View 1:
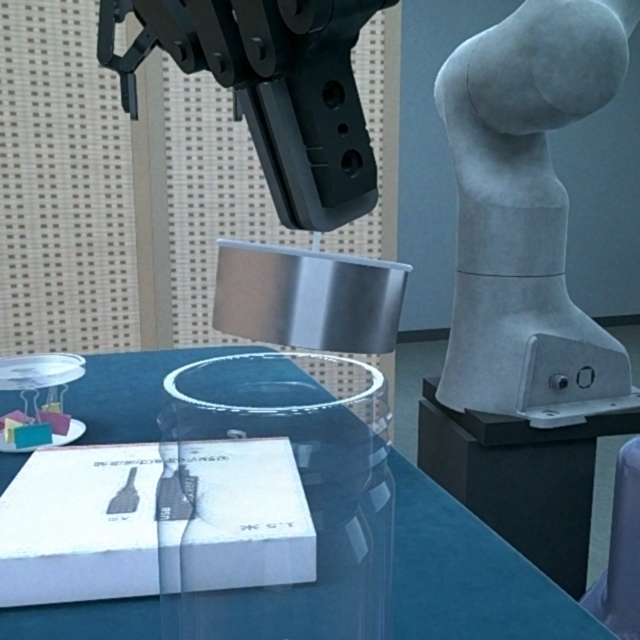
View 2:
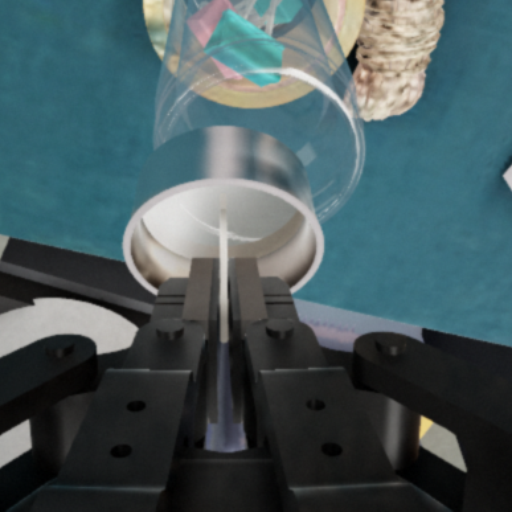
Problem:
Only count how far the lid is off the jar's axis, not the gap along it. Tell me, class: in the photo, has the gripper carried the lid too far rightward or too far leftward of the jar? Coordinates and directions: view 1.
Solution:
It has carried it too far rightward.
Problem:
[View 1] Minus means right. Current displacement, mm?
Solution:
-7.6 mm
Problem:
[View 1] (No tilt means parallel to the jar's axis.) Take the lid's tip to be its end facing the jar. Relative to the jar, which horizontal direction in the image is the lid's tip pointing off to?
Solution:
Left
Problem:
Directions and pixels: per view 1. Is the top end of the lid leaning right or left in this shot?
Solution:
Right.
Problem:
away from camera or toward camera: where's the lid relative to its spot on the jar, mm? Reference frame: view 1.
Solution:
toward camera, 7.8 mm
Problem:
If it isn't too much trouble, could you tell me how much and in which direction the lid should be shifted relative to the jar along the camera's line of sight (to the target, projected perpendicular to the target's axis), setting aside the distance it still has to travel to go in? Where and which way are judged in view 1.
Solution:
7.8 mm away from the camera
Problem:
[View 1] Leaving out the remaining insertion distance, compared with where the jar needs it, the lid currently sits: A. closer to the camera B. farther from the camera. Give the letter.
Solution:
A
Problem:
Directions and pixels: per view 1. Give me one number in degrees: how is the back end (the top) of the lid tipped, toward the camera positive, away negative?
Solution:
-6°
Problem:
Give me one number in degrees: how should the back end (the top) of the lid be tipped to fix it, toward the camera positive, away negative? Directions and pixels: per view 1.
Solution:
+6°
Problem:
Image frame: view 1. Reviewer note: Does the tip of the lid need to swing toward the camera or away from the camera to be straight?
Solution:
The tip needs to swing 6° away from the camera.
